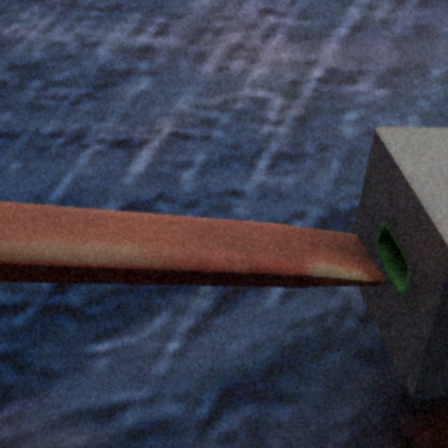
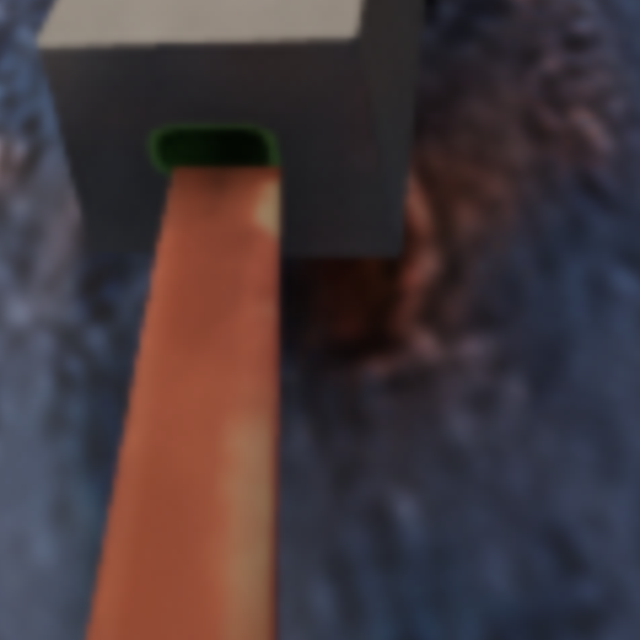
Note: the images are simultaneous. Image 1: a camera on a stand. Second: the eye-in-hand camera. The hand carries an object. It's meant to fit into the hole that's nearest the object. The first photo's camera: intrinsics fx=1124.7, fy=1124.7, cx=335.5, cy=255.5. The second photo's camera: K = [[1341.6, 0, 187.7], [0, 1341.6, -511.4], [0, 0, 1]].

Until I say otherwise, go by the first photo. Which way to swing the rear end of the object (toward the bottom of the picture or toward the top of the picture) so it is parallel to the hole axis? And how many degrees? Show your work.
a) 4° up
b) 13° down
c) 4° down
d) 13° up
Leading end at x=370, y=259
50 mm back along its center line: x=30, y=242
If it were straight, that would be at x=8, y=269
The difference has a component of 25.3 px toward the top of the picture
At about 8.1 px/mm, that's 25.3 / 8.1 = 3.1 mm
Its rear end leans asin(3.1 / 50) = 4° that way, so its leading end points toward the bottom of the picture
Answer: c
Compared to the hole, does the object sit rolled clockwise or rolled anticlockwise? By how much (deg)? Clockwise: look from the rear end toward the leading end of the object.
7° clockwise
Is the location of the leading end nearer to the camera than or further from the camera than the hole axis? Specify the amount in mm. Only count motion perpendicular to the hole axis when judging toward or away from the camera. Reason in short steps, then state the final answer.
The first photo: leading end at x=370, y=259, hole at x=392, y=258
The second photo: leading end at x=227, y=170, hole at x=212, y=151
Let g be the gap along the axis, d the offset away from the first photo's camera, and s the offset downward in the first photo
s ≈ 0.1 mm
In the first photo it looks 3.2 mm out along the axis: 0.93 g + 0.38 d = 3.2
In the second photo it looks 1.8 mm across the axis (right is positive): -0.49 d + 0.87 s = 1.8
Solving: g = 4.9 mm, d = -3.5 mm
Answer: 3.5 mm nearer
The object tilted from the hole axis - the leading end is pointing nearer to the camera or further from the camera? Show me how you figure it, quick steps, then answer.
If it were straight, the object would be seen about 69° from end-on
It's seen about 53° from end-on
Its rear end leans 69 - 53 = 16° nearer to the camera, so its leading end points further from the camera
Answer: Further
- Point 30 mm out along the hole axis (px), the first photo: x=192, y=263
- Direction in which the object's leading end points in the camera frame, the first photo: [0.82, 0.04, 0.57]
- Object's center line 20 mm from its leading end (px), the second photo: x=213, y=300
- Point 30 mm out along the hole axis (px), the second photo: x=134, y=423
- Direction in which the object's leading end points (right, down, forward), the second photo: [0.09, -0.03, 1.00]
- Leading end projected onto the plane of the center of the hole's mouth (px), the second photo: x=236, y=134
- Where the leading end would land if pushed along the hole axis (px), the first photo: x=401, y=258
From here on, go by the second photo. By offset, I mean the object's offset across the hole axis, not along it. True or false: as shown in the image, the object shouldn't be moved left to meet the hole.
False
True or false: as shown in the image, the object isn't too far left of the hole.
True
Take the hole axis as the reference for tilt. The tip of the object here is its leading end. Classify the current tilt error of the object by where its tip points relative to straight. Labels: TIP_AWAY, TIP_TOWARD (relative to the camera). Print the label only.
TIP_AWAY
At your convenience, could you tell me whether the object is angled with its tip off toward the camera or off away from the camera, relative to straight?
Away
